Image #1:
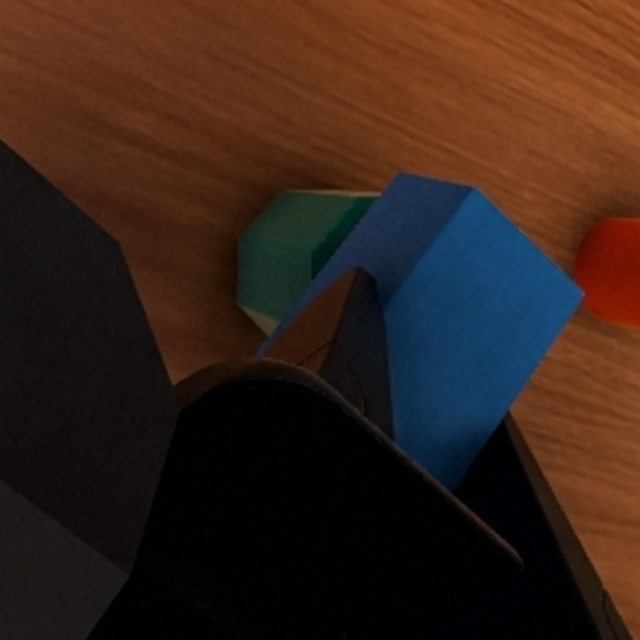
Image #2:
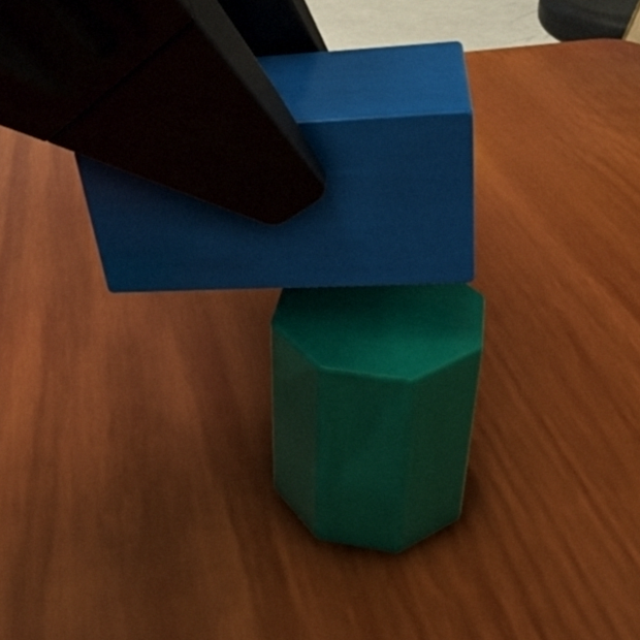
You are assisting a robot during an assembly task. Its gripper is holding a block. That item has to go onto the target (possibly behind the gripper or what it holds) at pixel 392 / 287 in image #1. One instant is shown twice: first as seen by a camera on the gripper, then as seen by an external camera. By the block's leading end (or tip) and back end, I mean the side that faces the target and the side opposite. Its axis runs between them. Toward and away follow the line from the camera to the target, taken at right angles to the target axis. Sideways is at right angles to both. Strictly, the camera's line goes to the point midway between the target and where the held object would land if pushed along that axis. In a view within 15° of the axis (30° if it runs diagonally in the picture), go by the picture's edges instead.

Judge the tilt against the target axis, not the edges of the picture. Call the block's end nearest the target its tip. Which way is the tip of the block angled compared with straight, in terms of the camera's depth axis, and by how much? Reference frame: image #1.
Away from the camera, 3°
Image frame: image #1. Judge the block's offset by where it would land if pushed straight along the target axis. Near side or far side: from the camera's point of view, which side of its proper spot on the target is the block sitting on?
Near side
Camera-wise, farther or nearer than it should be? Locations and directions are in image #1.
Nearer
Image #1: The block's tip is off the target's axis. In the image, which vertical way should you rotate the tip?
Down
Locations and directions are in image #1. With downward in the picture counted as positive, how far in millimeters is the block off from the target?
+12.6 mm
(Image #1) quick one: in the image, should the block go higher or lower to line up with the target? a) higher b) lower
a
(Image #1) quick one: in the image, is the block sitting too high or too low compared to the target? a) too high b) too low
b
